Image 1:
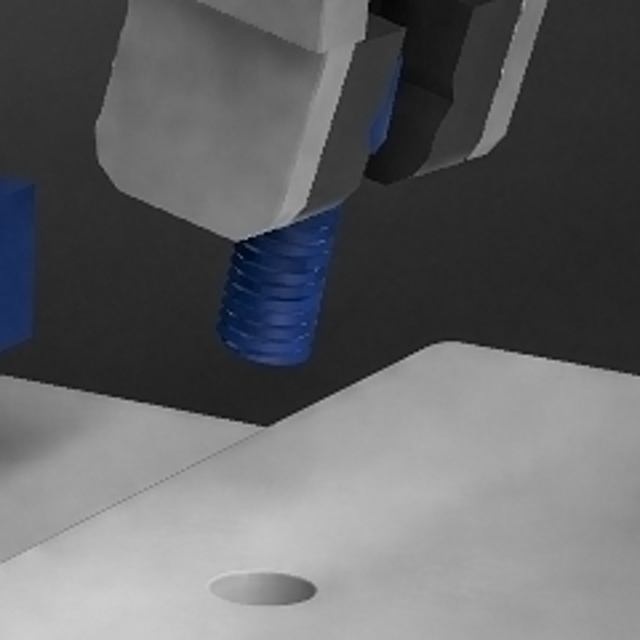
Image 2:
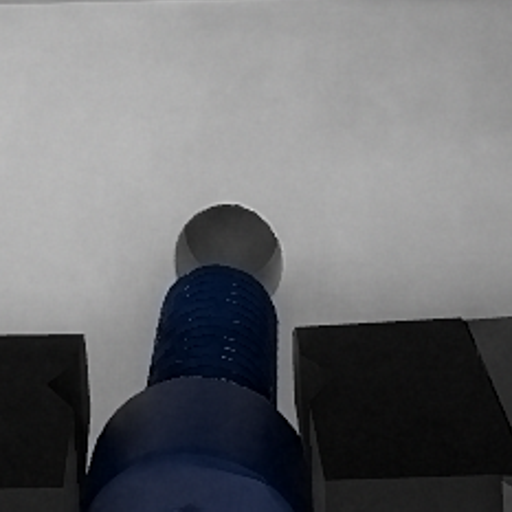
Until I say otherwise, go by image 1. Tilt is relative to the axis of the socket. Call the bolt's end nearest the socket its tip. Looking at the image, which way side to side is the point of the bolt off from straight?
Left

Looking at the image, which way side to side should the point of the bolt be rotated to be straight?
Right

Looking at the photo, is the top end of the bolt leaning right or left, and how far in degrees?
Right, 9°

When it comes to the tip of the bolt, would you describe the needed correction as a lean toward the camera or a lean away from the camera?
Toward

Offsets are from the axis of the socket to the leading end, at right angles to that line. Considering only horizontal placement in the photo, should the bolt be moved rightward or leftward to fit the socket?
It should be moved rightward.

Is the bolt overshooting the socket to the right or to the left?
left

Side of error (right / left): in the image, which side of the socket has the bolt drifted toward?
Left
